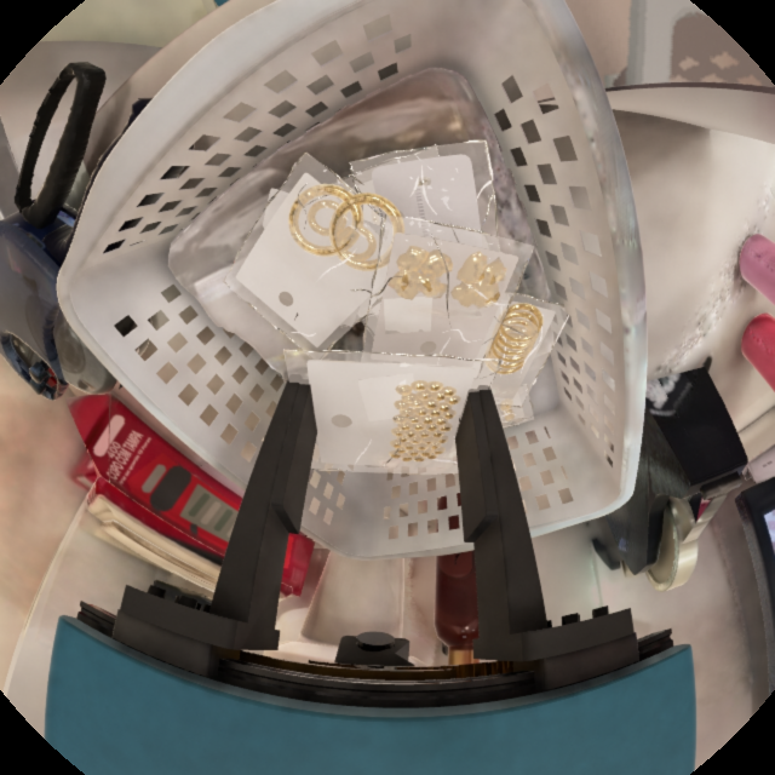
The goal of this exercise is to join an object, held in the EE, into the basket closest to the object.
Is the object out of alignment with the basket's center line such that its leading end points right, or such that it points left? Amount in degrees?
left, 4 degrees
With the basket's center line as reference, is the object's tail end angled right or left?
right
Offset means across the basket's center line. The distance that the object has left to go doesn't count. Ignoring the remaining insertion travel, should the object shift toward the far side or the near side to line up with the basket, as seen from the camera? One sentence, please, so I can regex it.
It should shift toward the far side.
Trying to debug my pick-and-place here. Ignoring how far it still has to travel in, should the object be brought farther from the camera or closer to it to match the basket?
Farther
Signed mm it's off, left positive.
1.9 mm
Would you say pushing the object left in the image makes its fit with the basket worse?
Yes
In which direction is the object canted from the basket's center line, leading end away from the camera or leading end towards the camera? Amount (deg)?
towards, 1 degree
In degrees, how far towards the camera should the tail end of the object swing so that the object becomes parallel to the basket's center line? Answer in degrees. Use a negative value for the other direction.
1
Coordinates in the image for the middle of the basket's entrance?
(382, 429)
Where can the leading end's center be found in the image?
(378, 419)
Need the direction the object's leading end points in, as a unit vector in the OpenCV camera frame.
[0.00, -0.68, 0.73]
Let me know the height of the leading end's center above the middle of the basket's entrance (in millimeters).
5.3 mm
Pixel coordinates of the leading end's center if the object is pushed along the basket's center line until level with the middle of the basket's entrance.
(379, 407)
